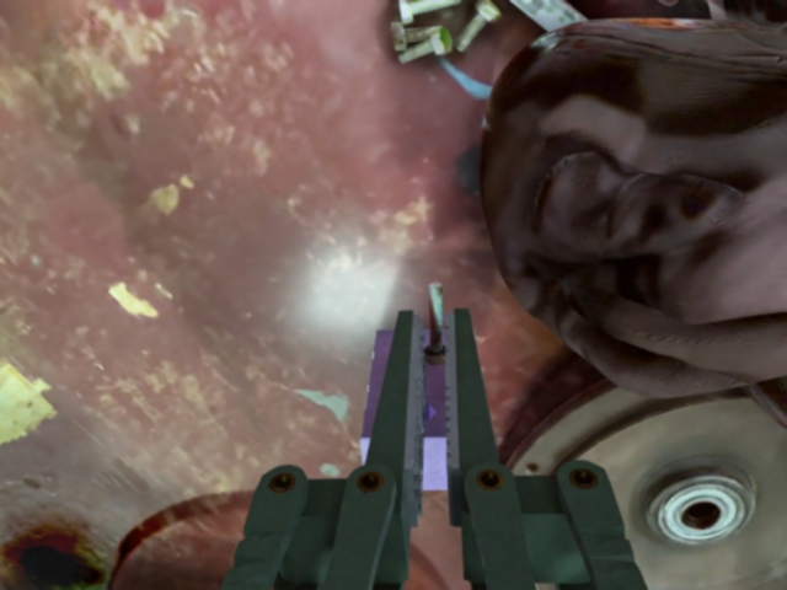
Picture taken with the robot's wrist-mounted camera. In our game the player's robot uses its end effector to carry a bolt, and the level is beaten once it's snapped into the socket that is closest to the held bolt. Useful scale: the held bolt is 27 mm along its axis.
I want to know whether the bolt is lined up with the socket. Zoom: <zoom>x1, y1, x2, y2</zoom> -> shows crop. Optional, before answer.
<zoom>340, 250, 530, 440</zoom>
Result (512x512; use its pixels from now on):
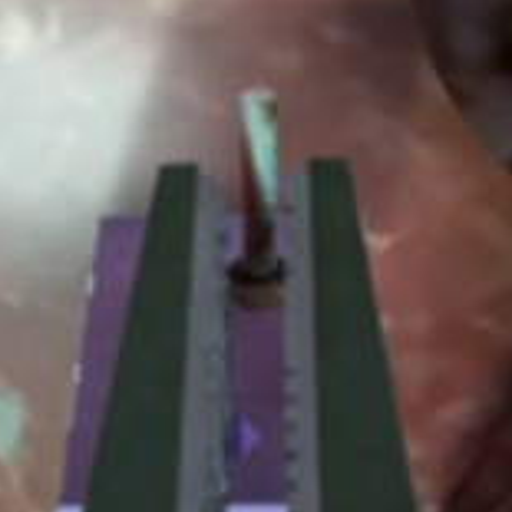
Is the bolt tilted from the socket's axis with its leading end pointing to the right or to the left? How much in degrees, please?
Right, 0.4°
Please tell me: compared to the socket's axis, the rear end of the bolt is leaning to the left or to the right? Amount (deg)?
Left, 0.4°
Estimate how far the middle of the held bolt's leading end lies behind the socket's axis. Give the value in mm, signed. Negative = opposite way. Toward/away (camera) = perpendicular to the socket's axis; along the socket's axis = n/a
2.3
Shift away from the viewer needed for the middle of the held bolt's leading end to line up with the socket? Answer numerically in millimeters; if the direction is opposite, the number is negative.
-2.3
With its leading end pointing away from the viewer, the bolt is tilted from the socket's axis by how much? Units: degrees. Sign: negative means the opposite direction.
-3.7
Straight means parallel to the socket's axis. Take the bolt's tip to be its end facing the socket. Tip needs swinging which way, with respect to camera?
Away from the camera.
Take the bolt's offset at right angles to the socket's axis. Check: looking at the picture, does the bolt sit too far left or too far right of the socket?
Too far right
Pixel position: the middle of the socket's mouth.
[220, 436]
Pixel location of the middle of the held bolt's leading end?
[259, 296]
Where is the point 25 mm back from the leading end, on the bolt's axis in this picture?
[251, 110]
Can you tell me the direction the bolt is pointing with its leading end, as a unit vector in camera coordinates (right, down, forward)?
[0.06, 0.91, 0.40]
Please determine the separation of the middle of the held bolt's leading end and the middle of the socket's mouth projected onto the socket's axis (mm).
19.4 mm
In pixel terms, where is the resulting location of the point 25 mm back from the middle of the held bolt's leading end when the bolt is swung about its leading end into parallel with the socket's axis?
[253, 115]
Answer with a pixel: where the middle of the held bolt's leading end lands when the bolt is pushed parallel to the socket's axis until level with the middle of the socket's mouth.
[263, 424]
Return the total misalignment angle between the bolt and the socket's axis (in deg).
3.7°
